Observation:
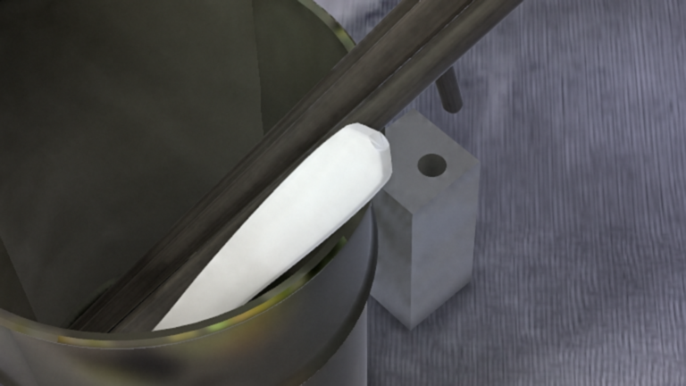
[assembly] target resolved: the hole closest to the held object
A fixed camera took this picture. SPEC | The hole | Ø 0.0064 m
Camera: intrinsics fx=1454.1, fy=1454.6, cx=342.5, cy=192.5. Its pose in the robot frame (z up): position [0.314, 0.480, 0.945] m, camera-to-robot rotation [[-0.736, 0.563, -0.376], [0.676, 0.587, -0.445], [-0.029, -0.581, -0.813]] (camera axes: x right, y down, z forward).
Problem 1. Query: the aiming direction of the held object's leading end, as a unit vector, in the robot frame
[-0.16, 0.13, -0.98]
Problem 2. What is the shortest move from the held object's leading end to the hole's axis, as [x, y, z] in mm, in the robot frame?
[2.8, -3.1, 0.0]
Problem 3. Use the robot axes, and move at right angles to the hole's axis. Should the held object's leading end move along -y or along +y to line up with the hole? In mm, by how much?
-y, 3.1 mm
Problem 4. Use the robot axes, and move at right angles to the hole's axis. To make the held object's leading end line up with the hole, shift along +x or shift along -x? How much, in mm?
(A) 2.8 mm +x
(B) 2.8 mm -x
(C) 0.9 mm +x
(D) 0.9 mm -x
A
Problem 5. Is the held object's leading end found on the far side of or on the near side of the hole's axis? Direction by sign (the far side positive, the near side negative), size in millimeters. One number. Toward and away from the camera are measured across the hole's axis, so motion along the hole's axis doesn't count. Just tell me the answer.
0.0
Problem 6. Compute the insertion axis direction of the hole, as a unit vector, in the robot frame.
[0.00, 0.00, -1.00]
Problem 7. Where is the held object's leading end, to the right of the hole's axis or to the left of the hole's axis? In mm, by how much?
Right, 4.2 mm
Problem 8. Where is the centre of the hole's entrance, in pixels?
(432, 165)
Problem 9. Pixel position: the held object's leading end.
(454, 107)
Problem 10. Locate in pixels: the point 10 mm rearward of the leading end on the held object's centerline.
(445, 78)
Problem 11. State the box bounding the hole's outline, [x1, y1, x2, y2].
[417, 153, 446, 177]
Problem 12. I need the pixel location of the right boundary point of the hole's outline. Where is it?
(446, 165)
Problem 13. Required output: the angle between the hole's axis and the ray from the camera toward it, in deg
37°
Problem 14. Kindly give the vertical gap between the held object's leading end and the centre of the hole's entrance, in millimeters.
20.5 mm
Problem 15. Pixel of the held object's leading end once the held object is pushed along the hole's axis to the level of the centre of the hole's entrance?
(451, 166)
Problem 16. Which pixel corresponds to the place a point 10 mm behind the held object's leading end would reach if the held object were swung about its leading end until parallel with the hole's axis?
(455, 76)
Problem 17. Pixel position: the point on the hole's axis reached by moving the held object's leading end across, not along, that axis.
(434, 106)
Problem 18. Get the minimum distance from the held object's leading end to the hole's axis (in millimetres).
4.2 mm
